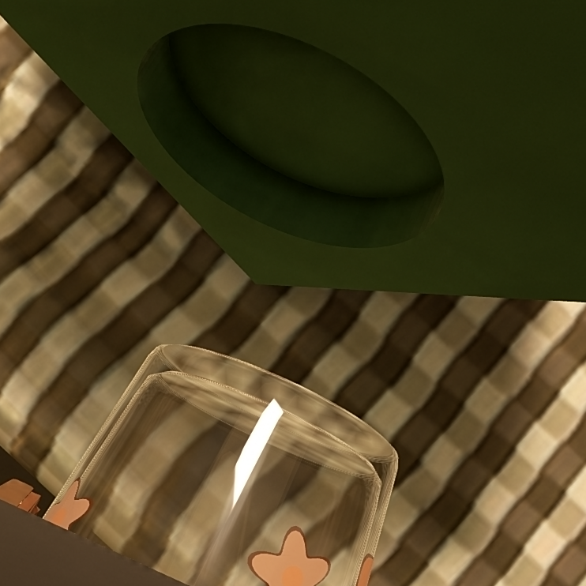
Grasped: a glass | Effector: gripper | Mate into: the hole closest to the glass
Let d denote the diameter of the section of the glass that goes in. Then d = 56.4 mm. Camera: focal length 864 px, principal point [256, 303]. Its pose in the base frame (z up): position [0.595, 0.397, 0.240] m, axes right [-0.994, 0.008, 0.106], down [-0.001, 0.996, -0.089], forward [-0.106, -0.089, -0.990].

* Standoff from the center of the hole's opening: 33.9 mm
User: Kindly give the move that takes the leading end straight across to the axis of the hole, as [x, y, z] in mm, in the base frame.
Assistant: [15.6, -16.9, 29.7]
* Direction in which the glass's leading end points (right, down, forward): [0.41, -0.87, 0.28]
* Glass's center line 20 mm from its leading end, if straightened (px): [234, 493]
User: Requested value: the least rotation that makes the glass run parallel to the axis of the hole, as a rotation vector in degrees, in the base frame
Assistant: [5, -2, -1]
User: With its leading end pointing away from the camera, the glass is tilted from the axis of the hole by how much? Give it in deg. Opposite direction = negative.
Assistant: -6
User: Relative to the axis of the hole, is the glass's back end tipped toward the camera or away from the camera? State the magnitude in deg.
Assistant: 6° away
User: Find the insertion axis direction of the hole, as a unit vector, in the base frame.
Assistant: [-0.44, -0.86, -0.26]
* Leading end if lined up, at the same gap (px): [205, 306]
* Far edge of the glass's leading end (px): [260, 419]
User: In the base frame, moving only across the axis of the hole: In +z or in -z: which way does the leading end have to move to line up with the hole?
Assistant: +z
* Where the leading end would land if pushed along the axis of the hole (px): [338, 265]
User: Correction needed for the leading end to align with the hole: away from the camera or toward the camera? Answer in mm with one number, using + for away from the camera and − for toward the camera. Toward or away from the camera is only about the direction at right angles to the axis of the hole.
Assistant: -32.2
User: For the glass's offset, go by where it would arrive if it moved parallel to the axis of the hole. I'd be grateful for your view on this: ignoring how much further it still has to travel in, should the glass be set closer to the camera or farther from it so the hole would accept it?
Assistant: closer
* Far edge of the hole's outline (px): [259, 222]
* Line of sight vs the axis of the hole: 58°
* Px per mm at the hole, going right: 5.5
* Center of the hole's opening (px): [284, 150]
